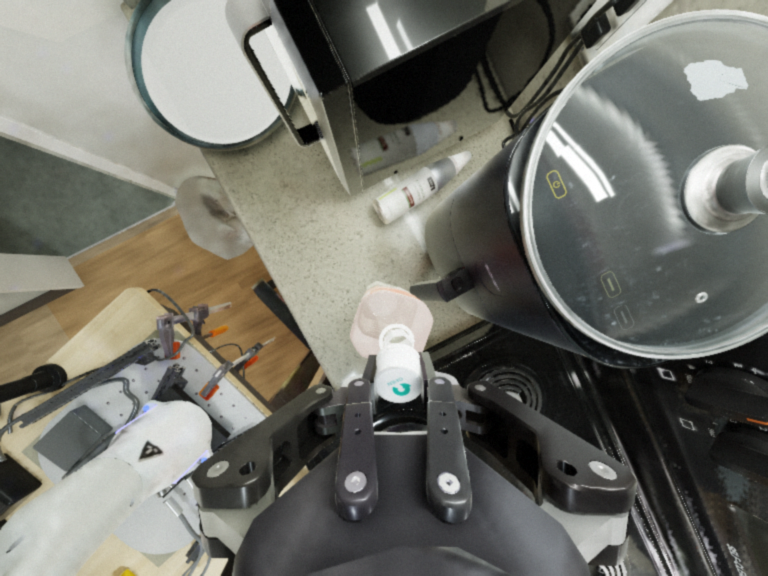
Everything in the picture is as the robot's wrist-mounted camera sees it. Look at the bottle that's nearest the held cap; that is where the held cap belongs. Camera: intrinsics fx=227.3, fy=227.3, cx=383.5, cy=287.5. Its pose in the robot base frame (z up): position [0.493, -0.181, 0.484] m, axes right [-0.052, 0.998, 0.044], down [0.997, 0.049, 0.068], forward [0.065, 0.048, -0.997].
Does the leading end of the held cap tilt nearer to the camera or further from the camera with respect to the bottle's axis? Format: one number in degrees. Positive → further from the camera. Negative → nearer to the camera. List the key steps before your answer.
If it were straight, the held cap would be seen about 23° from end-on
It's seen about 40° from end-on
Its tail end leans 40 - 23 = 17° further from the camera, so its leading end points nearer to the camera
=> -17
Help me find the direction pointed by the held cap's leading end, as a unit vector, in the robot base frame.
[-0.31, 0.06, -0.95]
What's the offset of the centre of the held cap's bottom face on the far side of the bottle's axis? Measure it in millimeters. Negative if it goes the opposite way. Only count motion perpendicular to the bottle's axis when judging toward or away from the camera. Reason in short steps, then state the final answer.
Leading end at [398, 361], bottle at [399, 348]
Gap along the axis ≈ 29.0 mm
Pushed straight on, it lands at [394, 347]
Its miss has a component of 2.1 px nearer to the camera
Scale that way ≈ 1.18 px/mm
Offset = 2.1 / 1.18 = 1.8 mm
=> -1.8
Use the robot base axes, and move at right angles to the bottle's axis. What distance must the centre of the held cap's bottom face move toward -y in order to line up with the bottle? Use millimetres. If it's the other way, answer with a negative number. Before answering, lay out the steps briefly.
Move to the right ≈ 3.7 mm, along [-0.34, 0.94, 0.00]
Move further from the camera ≈ 1.8 mm, along [0.94, 0.34, 0.00]
y: 3.7 × 0.94 + 1.8 × 0.34 = 4.1 mm
=> -4.1
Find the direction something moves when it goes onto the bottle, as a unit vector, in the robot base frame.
[0.00, 0.00, -1.00]
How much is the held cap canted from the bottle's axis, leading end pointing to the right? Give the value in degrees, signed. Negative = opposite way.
9
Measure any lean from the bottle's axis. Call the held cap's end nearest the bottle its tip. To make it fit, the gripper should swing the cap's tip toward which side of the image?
Left
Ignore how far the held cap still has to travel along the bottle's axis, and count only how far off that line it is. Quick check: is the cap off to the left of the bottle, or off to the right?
It's off to the left.
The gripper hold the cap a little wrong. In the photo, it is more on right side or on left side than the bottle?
Left side
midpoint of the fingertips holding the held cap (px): [398, 365]
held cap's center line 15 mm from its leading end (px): [398, 377]
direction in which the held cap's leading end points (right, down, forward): [0.03, -0.37, 0.93]
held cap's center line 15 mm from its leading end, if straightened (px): [400, 370]
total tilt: 18 degrees
